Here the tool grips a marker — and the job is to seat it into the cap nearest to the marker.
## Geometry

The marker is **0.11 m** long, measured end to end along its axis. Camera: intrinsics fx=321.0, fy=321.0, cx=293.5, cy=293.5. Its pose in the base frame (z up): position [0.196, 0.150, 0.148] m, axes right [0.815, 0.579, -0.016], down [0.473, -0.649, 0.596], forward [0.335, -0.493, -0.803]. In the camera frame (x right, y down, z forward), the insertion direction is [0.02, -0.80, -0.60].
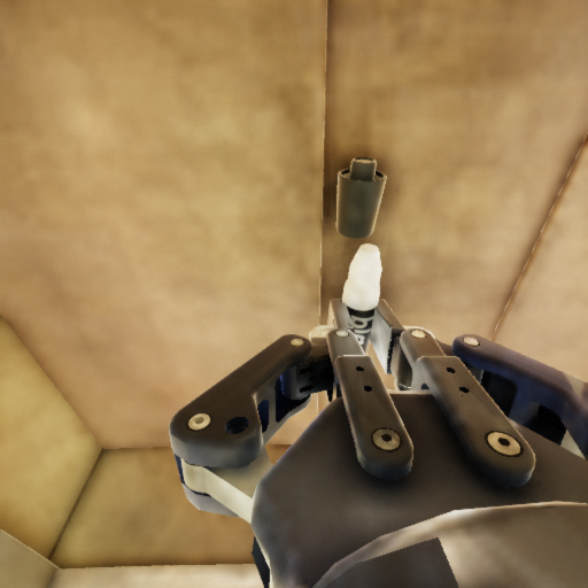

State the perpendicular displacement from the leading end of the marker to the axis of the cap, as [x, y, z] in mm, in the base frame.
[-6.4, -4.4, 0.5]

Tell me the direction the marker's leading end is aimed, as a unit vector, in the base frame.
[-0.57, 0.82, 0.01]

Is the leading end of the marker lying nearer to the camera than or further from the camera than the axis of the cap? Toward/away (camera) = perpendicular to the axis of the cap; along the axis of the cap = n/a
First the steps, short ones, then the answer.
Leading end at (369, 248), cap at (354, 229)
Gap along the axis ≈ 8.9 mm
Pushed straight in, it lands at (372, 229)
Its miss has a component of 2.2 px further from the camera
Scale that way ≈ 1.02 px/mm
Offset = 2.2 / 1.02 = 2.2 mm
=> Further

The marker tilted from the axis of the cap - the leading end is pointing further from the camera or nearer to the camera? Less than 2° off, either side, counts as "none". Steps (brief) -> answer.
Leading end at (369, 248)
30 mm back along its center line: (359, 301)
If it were straight, that would be at (359, 302)
The difference has a component of 0.3 px further from the camera
At about 1.22 px/mm, that's 0.3 / 1.22 = 0.2 mm
Its back end leans asin(0.2 / 30) = 0° that way
=> none

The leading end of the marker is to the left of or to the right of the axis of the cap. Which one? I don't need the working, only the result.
Right

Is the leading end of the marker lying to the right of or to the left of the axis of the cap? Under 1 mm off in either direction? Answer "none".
Right

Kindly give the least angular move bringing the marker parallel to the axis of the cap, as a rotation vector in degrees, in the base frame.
[0, 0, 0]

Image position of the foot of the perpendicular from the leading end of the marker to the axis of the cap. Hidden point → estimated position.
(351, 248)

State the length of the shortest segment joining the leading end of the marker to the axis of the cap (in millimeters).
7.8 mm

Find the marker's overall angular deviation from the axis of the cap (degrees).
0°
